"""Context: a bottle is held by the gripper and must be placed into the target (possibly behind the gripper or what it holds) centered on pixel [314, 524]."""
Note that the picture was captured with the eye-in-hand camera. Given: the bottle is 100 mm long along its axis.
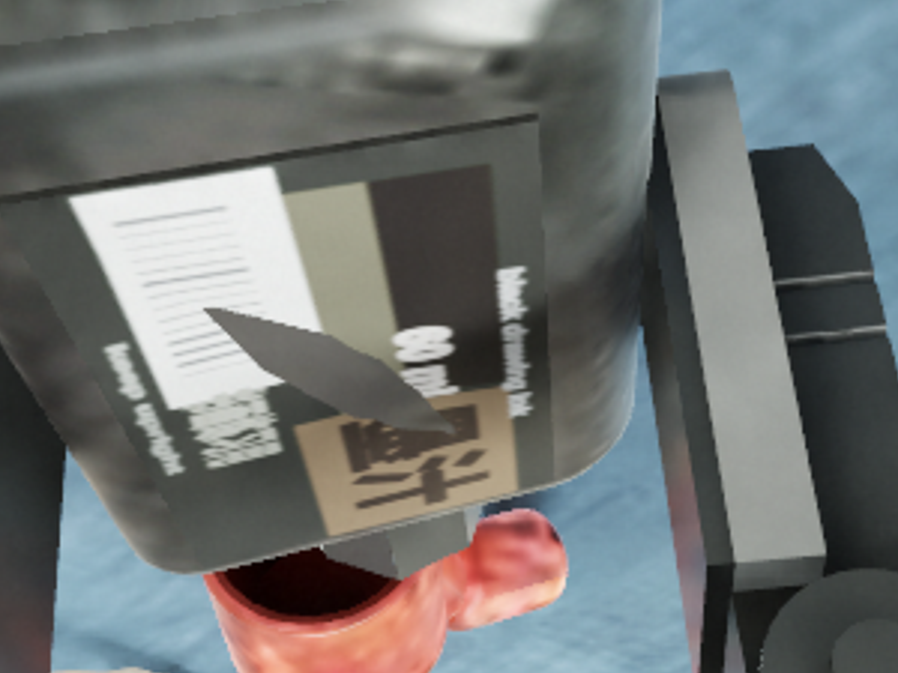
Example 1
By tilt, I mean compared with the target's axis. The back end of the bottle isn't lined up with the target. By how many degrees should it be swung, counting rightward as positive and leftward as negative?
+2°
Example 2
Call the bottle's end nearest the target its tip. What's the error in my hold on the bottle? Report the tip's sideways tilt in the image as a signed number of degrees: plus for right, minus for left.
2°
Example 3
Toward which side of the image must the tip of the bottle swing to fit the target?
Left
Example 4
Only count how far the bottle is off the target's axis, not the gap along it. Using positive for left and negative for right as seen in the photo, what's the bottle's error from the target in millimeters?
-9 mm
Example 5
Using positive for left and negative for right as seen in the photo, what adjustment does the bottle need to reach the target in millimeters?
+9 mm
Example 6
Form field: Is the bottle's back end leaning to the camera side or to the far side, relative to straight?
The back end leans 10° to the camera side.
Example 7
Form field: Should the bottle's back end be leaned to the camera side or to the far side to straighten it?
The back end should be leaned 10° to the far side.
